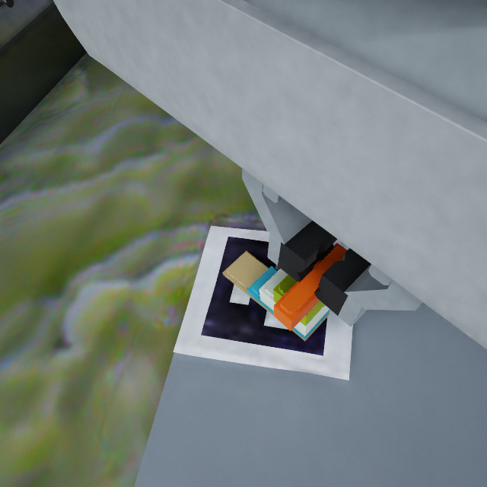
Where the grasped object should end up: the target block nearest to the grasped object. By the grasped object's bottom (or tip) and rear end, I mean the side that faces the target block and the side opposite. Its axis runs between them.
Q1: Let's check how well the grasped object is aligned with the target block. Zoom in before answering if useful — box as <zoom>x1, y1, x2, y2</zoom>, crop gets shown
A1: <zoom>250, 220, 390, 360</zoom>
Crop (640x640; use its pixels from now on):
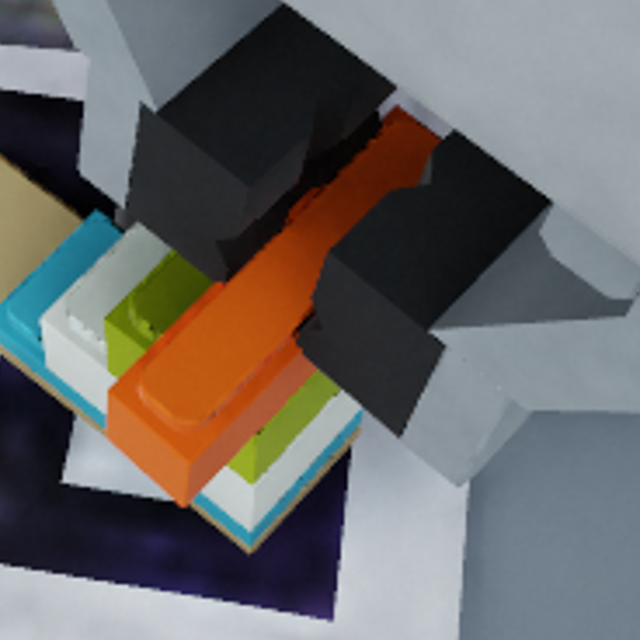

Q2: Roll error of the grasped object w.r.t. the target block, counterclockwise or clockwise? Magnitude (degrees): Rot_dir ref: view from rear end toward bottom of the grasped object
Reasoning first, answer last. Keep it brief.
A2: Across its bottom, its midline runs from (247, 295) to (326, 361)
Matched to the target block, that would run from (246, 296) to (326, 360)
So it's rolled about 2° clockwise
=> Clockwise, 2°

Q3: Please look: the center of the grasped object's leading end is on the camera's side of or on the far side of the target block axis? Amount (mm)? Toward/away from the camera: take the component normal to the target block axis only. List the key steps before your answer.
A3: Bottom at (286, 328), target block at (241, 298)
Gap along the axis ≈ 4.5 mm
Pushed straight on, it lands at (283, 355)
Its miss has a component of 53.0 px towards the camera
Scale that way ≈ 11.31 px/mm
Offset = 53.0 / 11.31 = 4.7 mm
=> Camera's side, 4.7 mm

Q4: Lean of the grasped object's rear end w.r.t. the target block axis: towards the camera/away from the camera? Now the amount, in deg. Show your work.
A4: Bottom at (286, 328)
10 mm back along its center line: (298, 272)
If it were straight, that would be at (292, 263)
The difference has a component of 8.9 px towards the camera
At about 12.23 px/mm, that's 8.9 / 12.23 = 0.7 mm
Its rear end leans asin(0.7 / 10) = 4° that way, so its bottom points away from the camera
=> Towards, 4°

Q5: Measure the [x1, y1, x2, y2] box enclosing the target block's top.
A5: [118, 193, 366, 411]

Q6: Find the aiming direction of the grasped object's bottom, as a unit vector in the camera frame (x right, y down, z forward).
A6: [0.06, 0.50, 0.86]

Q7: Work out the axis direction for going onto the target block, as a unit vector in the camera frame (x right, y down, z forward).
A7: [0.10, 0.57, 0.82]

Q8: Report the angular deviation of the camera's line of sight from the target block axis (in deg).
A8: 29°
